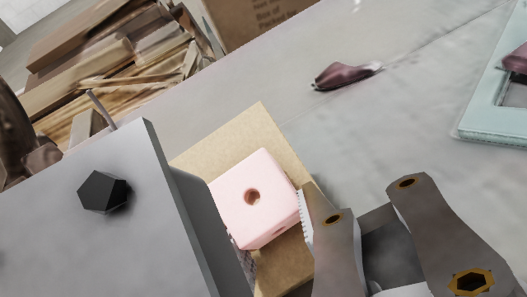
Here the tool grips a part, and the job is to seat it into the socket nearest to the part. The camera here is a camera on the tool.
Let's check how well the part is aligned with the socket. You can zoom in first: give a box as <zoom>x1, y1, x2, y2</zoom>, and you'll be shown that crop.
<zoom>200, 127, 370, 297</zoom>
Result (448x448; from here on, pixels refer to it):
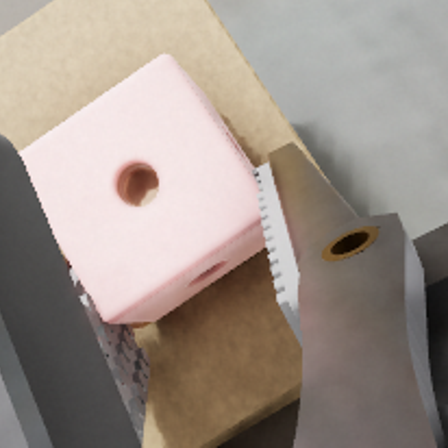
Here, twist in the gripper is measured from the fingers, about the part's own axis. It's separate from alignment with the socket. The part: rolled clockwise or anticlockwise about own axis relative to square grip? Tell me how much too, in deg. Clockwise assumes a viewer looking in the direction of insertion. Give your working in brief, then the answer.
Across its leading end, its midline runs from (108, 251) to (247, 156)
Square in the fingers, that would run from (103, 241) to (252, 166)
So it's rolled about 8° anticlockwise
So: Anticlockwise, 8°
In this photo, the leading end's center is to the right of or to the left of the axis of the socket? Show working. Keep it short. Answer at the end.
Leading end at (177, 204), socket at (164, 209)
Gap along the axis ≈ 0.3 mm
Pushed straight in, it lands at (177, 204)
Its miss has a component of 13.6 px to the right
Scale that way ≈ 5.56 px/mm
Offset = 13.6 / 5.56 = 2.4 mm
So: Right
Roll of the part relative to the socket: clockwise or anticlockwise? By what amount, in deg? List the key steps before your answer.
Across its leading end, its midline runs from (108, 251) to (247, 156)
Matched to the socket, that would run from (107, 249) to (247, 157)
So it's rolled about 1° anticlockwise
So: Anticlockwise, 1°
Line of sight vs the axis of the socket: 14°
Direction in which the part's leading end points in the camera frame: [0.21, 0.24, 0.95]
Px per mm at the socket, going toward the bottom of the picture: 5.7
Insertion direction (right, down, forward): [0.23, 0.23, 0.95]
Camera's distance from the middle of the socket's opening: 18.1 cm
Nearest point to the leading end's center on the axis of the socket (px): (163, 209)
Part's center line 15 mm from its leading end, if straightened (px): (157, 195)
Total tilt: 1°
